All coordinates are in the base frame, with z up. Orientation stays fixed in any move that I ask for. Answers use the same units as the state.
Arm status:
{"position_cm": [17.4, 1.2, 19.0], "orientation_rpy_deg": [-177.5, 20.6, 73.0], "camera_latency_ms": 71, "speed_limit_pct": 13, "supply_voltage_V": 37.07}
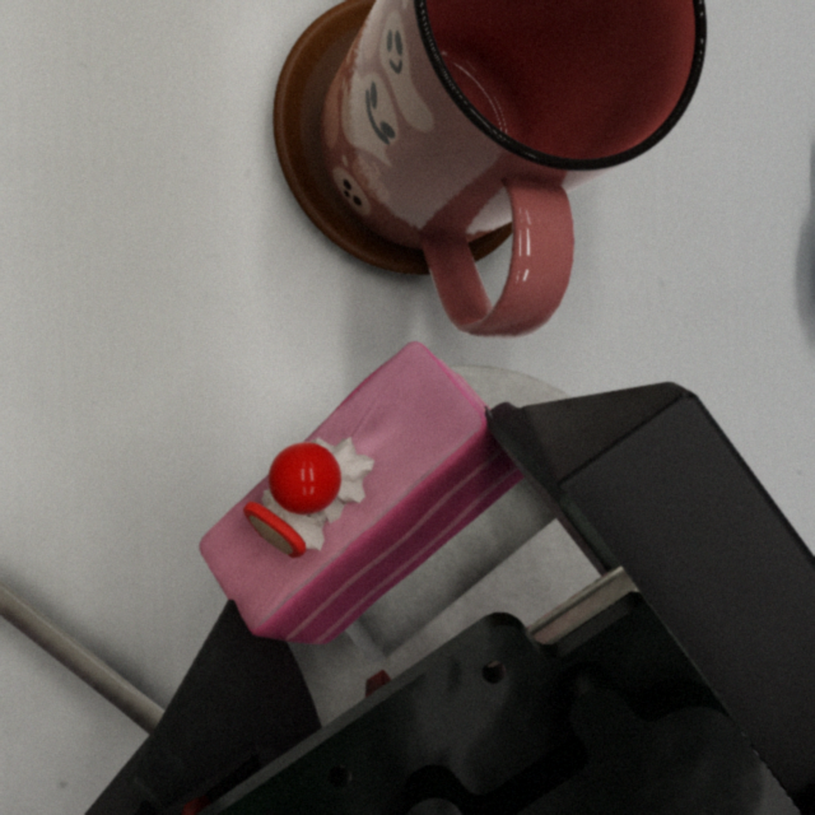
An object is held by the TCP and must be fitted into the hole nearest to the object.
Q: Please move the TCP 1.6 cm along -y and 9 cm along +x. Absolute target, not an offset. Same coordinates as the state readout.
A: [26.4, -0.4, 19.0]
